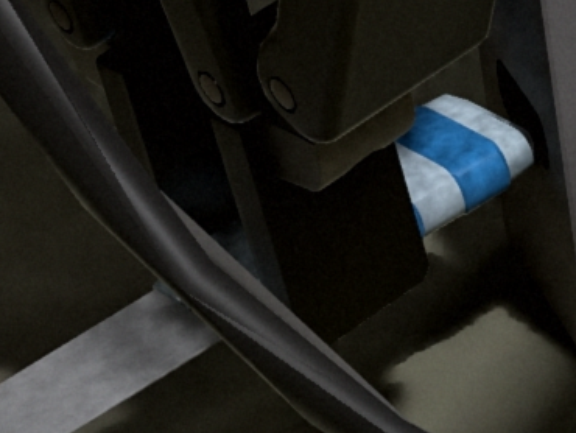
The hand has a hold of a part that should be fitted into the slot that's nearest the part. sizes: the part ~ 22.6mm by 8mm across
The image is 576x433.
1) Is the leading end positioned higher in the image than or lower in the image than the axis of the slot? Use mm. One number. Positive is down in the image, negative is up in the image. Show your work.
Leading end at (498, 123), slot at (522, 113)
Gap along the axis ≈ 3.7 mm
Pushed straight in, it lands at (523, 117)
Its miss has a component of 3.4 px down in the image
Scale that way ≈ 7.21 px/mm
Offset = 3.4 / 7.21 = 0.5 mm
Final answer: 0.5
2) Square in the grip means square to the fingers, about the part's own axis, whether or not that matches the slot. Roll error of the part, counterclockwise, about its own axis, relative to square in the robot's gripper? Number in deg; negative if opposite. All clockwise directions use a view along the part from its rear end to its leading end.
1
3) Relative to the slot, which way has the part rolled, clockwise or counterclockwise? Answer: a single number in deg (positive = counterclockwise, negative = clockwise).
1
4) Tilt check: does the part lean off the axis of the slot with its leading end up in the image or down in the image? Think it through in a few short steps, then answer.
Leading end at (498, 123)
50 mm back along its center line: (209, 301)
If it were straight, that would be at (149, 215)
The difference has a component of 97.7 px down in the image
At about 7.42 px/mm, that's 97.7 / 7.42 = 13.2 mm
Its rear end leans asin(13.2 / 50) = 15° that way, so its leading end points up in the image
Final answer: up
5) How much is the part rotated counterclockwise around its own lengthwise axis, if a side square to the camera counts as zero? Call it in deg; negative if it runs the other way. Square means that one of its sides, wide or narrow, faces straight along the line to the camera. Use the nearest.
-34
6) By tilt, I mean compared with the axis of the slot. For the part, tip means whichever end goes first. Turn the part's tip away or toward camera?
toward
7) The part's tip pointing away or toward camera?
away
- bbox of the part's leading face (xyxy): [455, 90, 541, 157]
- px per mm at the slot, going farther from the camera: 1.5
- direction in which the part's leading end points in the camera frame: [0.76, -0.49, 0.43]
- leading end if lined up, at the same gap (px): (496, 120)
